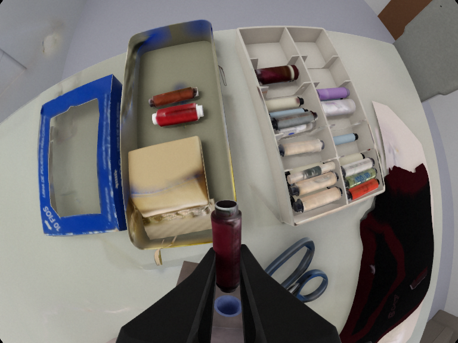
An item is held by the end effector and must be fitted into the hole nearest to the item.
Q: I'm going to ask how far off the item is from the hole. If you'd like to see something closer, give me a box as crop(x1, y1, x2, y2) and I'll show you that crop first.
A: crop(140, 173, 310, 343)
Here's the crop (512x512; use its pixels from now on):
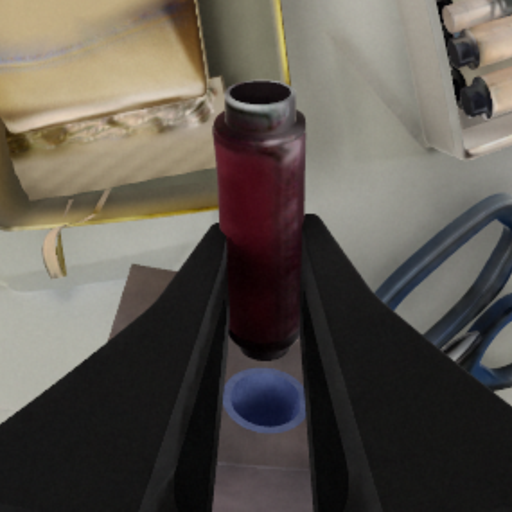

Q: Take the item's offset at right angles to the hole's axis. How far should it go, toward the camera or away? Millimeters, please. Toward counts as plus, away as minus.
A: -2.4 mm

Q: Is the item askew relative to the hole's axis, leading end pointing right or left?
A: right

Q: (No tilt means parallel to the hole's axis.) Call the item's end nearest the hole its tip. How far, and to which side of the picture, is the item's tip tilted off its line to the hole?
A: 9° to the right

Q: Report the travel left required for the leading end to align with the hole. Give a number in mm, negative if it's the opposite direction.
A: -3.3

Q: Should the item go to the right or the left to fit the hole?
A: It should go to the right.

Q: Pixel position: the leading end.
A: [265, 342]

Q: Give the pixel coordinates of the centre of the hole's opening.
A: [266, 399]

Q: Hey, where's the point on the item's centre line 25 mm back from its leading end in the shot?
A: [263, 257]

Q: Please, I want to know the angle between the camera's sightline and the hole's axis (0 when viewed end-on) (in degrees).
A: 38°

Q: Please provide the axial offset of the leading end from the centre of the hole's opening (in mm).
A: 23.8 mm

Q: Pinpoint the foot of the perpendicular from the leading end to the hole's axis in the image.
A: [281, 338]

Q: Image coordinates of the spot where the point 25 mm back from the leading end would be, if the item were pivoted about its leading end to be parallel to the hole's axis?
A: [283, 259]

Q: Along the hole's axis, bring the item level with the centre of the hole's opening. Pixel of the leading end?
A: [251, 403]
